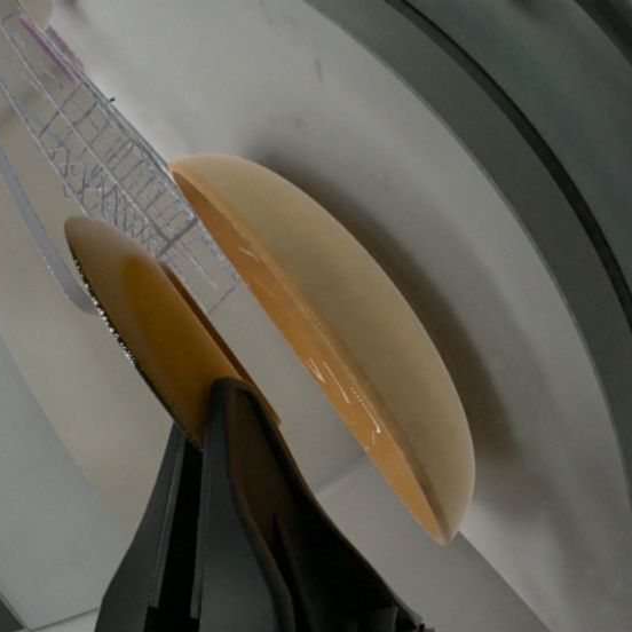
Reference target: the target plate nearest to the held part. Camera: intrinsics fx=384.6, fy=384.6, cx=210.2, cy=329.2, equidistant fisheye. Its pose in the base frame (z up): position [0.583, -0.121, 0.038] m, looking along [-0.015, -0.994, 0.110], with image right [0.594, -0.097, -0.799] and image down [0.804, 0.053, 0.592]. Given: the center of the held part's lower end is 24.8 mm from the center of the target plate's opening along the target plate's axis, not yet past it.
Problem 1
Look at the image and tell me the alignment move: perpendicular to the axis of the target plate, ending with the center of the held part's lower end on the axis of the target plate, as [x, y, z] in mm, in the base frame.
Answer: [27.5, -12.2, 0.0]

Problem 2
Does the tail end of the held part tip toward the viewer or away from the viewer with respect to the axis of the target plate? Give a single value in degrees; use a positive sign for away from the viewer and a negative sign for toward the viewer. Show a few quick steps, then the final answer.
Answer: If it were straight, the held part would be seen about 96° from end-on
It's seen about 89° from end-on
Its tail end leans 96 - 89 = 7° toward the viewer, so its leading end points away from the viewer
Answer: -7

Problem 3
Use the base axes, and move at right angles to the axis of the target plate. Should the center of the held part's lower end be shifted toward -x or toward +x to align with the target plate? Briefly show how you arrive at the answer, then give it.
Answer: Move toward the bottom of the picture ≈ 26.0 mm, along [0.99, 0.11, 0.00]
Move away from the viewer ≈ 15.1 mm, along [0.11, -0.99, 0.00]
x: 26.0 × 0.99 + 15.1 × 0.11 = 27.4 mm
Answer: +x

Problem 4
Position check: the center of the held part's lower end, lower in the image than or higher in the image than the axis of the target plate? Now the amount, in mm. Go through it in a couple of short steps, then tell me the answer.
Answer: Leading end at (222, 340), target plate at (305, 355)
Gap along the axis ≈ 24.8 mm
Pushed straight in, it lands at (271, 304)
Its miss has a component of 61.0 px toward the top of the picture
Scale that way ≈ 2.35 px/mm
Offset = 61.0 / 2.35 = 26.0 mm
Answer: higher, 26.0 mm

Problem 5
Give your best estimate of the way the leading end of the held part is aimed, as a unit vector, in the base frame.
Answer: [0.00, -0.11, -0.99]

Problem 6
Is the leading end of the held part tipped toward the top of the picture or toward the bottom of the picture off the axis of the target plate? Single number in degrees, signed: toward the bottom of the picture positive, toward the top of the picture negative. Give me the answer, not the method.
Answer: -1

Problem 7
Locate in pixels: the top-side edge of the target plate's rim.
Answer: (182, 194)

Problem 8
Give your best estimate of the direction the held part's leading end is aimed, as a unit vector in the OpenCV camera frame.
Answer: [0.81, -0.59, 0.00]

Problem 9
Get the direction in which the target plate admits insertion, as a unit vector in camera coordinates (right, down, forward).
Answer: [0.80, -0.59, -0.11]
